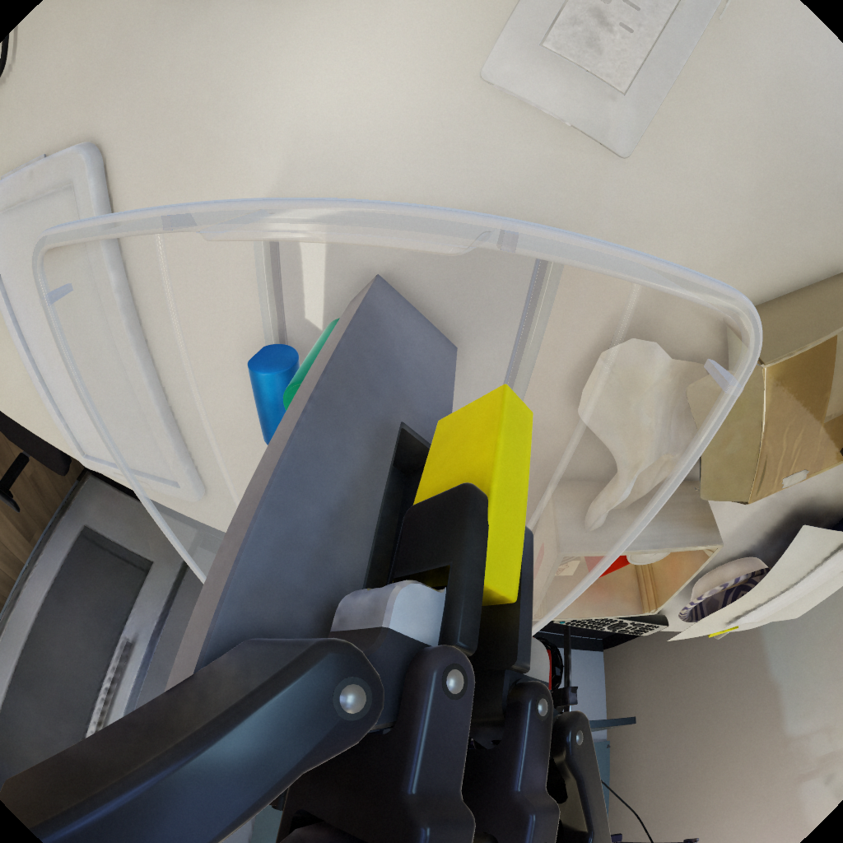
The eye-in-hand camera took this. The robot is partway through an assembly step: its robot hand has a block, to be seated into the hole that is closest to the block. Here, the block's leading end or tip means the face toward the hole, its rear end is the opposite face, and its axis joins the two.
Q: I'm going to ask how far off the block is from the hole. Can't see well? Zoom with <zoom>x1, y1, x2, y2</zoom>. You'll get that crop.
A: <zoom>230, 300, 610, 680</zoom>
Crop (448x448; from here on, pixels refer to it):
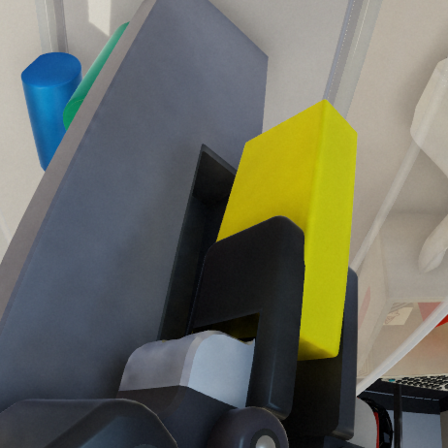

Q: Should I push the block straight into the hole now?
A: Not yet. Swing the block's rear end 5° toward the top of the picture and 6° away from the viewer, pivoting on its leading end. Move the block 2.7 mm toward the viewer. Then slide it straight in.

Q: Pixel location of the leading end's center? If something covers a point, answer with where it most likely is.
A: (239, 244)

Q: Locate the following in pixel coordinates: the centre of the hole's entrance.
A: (210, 256)

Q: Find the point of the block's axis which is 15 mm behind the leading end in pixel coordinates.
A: (285, 228)

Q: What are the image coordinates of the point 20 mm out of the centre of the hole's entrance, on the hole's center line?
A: (269, 227)

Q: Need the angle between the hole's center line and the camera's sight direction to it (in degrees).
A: 49

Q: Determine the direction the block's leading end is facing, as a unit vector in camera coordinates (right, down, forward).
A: [-0.67, 0.38, 0.64]

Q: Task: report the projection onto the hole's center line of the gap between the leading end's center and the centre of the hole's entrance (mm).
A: 8.1

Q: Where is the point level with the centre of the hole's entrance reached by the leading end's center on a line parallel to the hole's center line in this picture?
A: (216, 254)

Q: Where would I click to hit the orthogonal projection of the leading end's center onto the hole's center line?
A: (232, 245)
